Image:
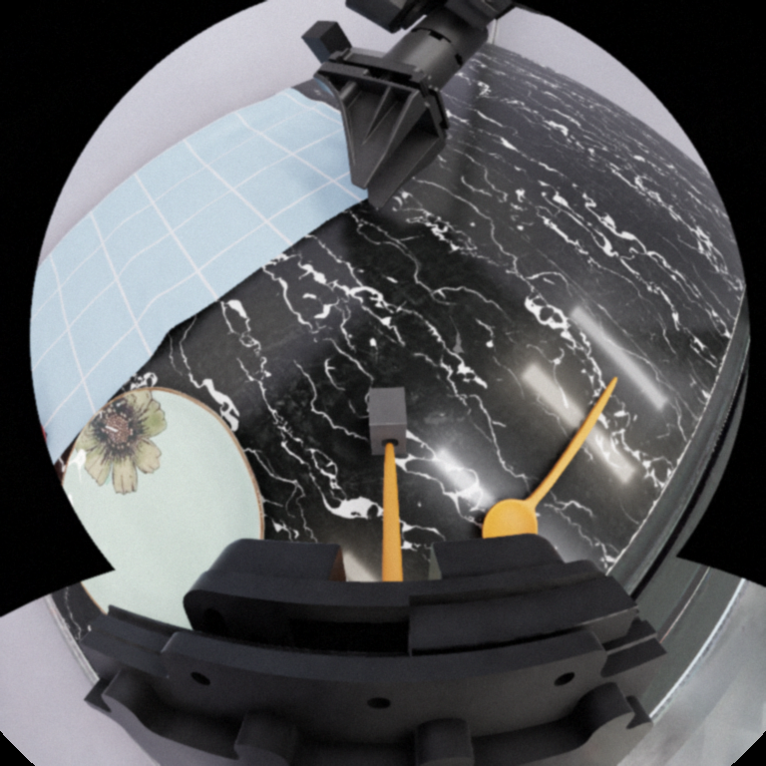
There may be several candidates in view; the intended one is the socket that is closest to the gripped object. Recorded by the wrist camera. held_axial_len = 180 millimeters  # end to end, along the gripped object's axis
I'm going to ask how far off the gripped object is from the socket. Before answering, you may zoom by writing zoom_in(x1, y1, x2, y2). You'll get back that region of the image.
zoom_in(340, 410, 440, 510)
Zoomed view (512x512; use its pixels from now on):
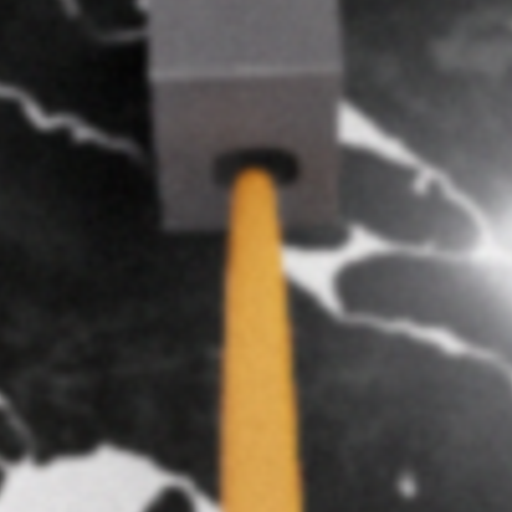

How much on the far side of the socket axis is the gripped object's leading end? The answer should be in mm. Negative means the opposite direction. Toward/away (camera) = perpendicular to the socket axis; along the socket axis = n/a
-1.5

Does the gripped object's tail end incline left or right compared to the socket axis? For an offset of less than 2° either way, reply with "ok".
ok

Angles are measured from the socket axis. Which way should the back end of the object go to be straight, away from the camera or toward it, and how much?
Toward the camera, 3 degrees.

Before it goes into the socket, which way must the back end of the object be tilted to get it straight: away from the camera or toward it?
The back end must be tilted 3° toward the camera.
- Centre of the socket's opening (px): (255, 170)
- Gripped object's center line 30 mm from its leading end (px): (258, 429)
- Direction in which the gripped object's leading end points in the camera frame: [-0.01, -0.79, 0.62]
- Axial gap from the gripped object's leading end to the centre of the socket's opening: 0.9 mm
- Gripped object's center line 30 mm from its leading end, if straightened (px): (262, 423)
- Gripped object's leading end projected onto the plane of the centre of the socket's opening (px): (252, 163)
